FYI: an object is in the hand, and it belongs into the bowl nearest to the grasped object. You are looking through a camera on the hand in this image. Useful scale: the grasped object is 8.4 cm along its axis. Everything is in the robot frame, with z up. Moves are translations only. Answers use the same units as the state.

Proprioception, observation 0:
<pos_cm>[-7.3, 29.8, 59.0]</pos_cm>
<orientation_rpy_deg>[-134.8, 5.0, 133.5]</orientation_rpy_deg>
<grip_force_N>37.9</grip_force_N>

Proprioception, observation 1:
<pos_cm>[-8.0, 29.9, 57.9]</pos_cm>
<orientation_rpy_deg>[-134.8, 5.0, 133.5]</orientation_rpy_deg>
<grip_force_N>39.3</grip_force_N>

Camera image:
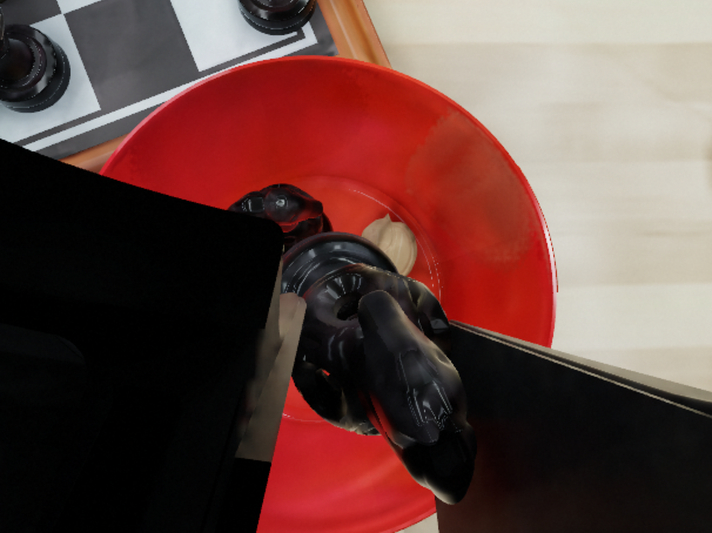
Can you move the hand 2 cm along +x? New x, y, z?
[-6.0, 29.9, 57.9]
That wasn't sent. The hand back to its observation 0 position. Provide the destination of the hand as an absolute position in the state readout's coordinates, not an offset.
[-7.3, 29.8, 59.0]
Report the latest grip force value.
39.3 N
